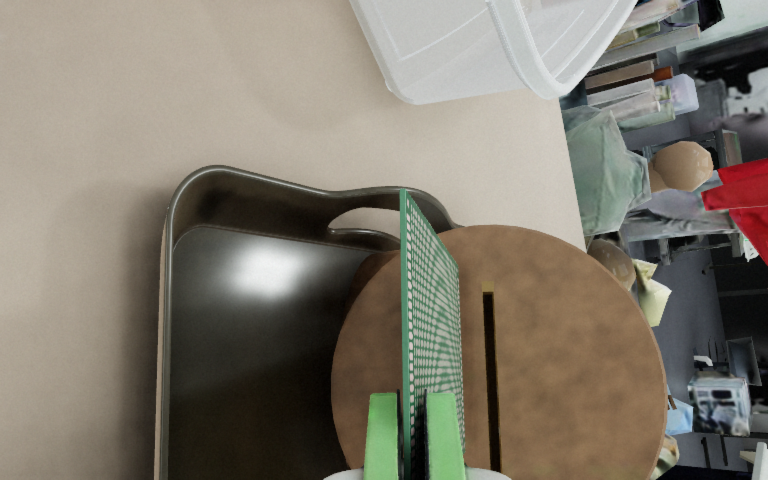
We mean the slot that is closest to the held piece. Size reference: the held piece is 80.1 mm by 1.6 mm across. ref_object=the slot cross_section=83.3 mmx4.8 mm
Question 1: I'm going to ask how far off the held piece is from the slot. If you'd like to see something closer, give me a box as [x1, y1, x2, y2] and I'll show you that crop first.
[230, 80, 630, 480]
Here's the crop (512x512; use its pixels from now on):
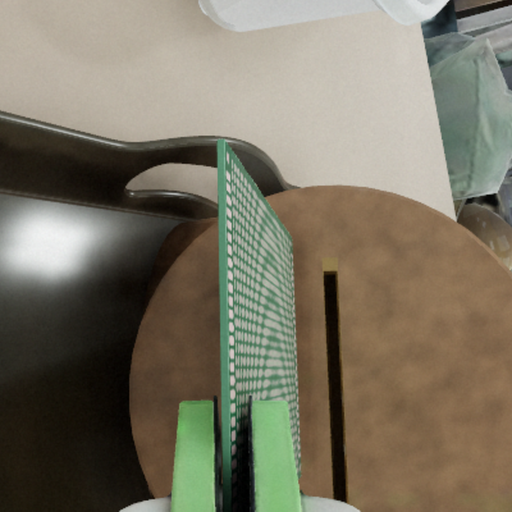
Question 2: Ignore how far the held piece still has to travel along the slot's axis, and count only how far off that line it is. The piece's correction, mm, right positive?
14 mm
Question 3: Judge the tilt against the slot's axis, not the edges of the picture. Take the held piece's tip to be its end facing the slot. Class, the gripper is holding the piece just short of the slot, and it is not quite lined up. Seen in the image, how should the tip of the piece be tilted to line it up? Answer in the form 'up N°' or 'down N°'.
up 2.1°
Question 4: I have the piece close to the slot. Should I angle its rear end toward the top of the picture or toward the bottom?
Bottom
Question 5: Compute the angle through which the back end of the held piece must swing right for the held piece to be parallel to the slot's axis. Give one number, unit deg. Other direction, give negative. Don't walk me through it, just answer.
5.4
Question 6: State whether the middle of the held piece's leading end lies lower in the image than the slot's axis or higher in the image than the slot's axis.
Higher
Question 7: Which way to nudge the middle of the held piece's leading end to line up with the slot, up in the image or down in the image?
Down
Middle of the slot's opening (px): (335, 392)
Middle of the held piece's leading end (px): (294, 353)
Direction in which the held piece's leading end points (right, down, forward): [0.23, 0.21, 0.95]
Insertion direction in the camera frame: [0.14, 0.18, 0.97]
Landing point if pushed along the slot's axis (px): (294, 352)
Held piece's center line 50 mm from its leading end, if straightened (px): (291, 356)
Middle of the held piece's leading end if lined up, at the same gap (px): (336, 393)
